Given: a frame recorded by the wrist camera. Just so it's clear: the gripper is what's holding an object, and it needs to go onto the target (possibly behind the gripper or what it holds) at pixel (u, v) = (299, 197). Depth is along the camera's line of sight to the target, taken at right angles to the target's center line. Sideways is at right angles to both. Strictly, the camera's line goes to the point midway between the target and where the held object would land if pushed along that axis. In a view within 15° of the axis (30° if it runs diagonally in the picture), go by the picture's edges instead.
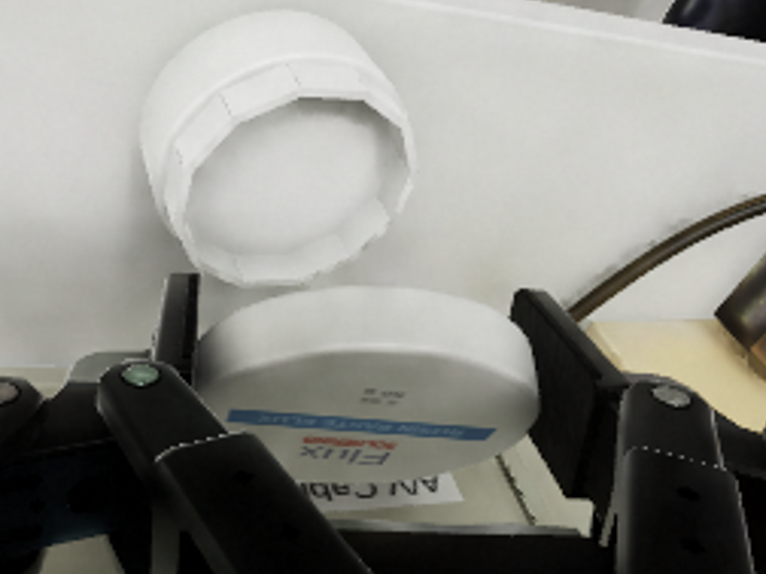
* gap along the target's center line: 43.1 mm
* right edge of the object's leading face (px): (530, 344)
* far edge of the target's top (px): (334, 271)
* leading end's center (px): (355, 367)
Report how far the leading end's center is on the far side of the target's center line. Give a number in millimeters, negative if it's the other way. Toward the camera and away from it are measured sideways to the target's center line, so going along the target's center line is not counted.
4.6
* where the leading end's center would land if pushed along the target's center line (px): (285, 220)
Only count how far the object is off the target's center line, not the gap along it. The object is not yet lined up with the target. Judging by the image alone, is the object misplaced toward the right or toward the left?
Toward the left
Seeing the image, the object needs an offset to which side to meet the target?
The right
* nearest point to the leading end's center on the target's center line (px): (374, 343)
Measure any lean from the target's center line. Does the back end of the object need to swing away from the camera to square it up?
No
